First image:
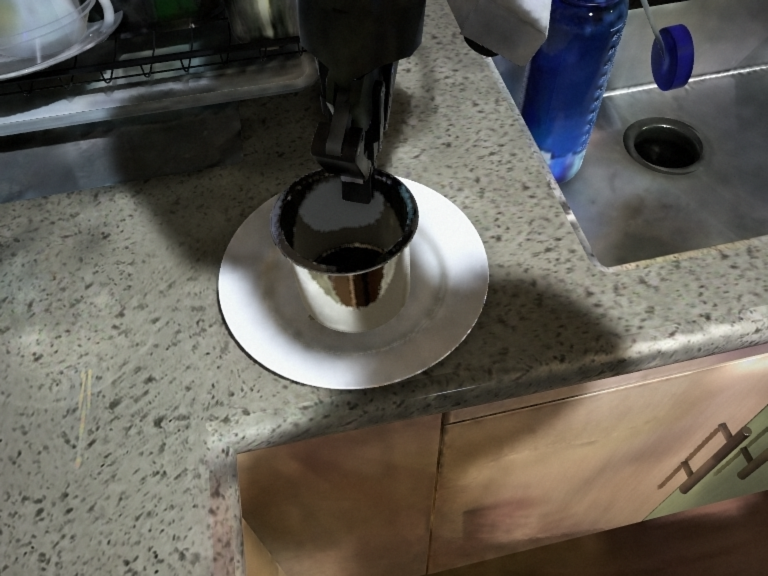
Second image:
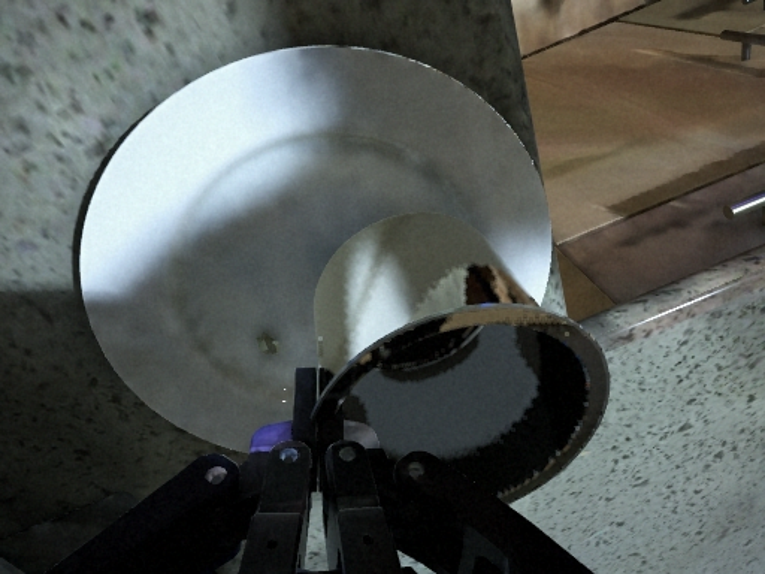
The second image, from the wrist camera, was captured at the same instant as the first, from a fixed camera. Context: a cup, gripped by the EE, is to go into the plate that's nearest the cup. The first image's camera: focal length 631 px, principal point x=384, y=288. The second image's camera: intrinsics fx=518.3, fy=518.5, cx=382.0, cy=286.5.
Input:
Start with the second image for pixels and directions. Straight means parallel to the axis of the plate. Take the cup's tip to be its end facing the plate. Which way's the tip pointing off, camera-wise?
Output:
Toward the camera.
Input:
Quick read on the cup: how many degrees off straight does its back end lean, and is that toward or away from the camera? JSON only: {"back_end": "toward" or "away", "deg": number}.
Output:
{"back_end": "away", "deg": 2}
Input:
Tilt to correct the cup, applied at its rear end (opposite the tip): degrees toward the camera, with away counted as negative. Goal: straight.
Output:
2°
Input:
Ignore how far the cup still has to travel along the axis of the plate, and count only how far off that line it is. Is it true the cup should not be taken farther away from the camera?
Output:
No
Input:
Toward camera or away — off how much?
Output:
2.0 mm toward the camera.
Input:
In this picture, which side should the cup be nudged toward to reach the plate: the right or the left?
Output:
It should be nudged toward the left.
